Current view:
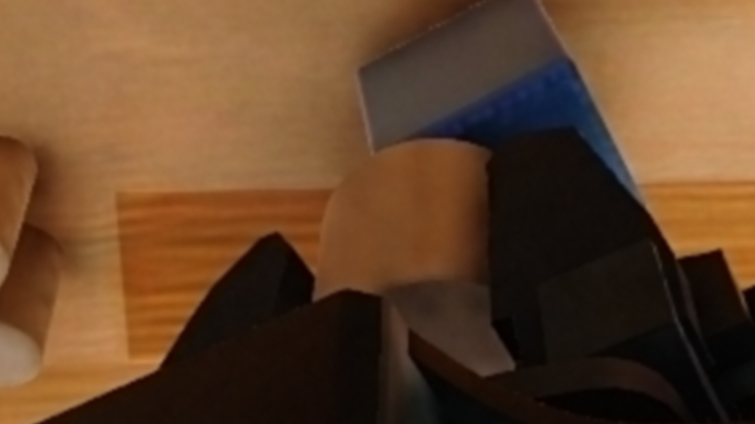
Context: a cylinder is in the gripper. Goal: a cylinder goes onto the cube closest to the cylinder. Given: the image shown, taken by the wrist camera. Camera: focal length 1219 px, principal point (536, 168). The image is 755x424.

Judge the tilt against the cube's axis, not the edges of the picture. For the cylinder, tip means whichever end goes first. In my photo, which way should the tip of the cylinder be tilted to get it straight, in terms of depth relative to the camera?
Toward the camera
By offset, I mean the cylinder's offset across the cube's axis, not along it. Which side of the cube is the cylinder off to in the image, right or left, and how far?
Left, 12.0 mm
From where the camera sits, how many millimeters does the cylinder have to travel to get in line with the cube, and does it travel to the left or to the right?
12.0 mm, to the right
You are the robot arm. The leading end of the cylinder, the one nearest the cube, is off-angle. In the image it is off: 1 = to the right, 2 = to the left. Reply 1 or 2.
1
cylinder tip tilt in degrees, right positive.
7
